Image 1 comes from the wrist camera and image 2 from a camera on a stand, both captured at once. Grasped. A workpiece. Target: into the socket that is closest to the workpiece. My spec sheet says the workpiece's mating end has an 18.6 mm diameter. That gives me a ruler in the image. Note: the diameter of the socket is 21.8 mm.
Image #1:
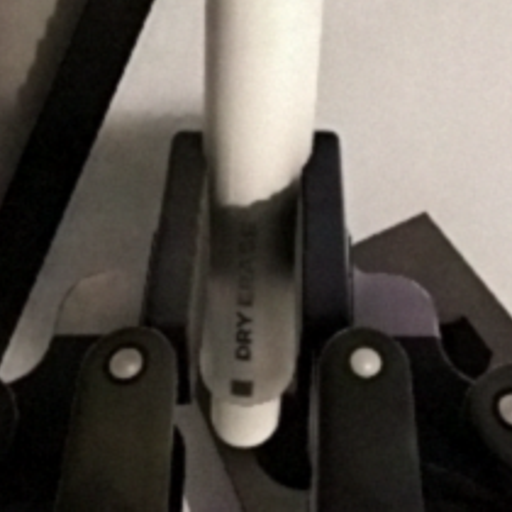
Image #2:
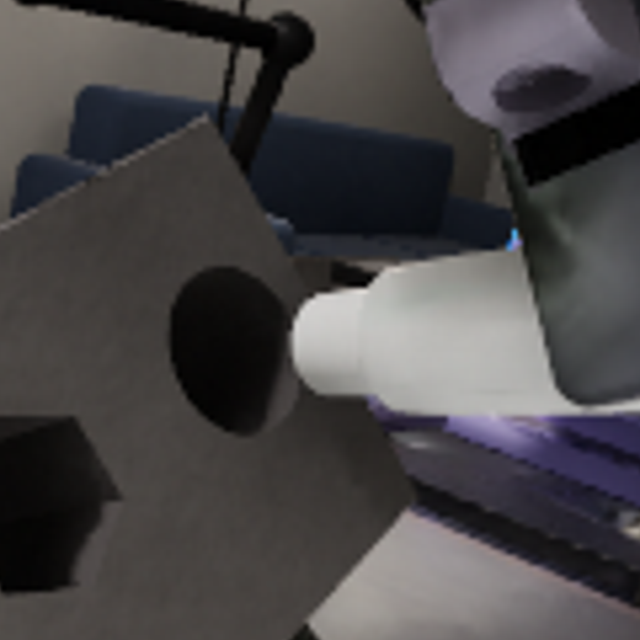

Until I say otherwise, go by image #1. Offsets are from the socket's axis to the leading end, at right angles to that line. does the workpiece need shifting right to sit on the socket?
yes
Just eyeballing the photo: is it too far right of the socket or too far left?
It's too far left.
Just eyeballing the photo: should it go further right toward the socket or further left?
It should go further right.
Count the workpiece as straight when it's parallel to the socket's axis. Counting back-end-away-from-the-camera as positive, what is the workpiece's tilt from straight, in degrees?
10 degrees
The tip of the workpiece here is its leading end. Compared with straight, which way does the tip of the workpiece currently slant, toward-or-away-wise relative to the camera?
Toward the camera
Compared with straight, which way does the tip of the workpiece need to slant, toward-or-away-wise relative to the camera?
Away from the camera
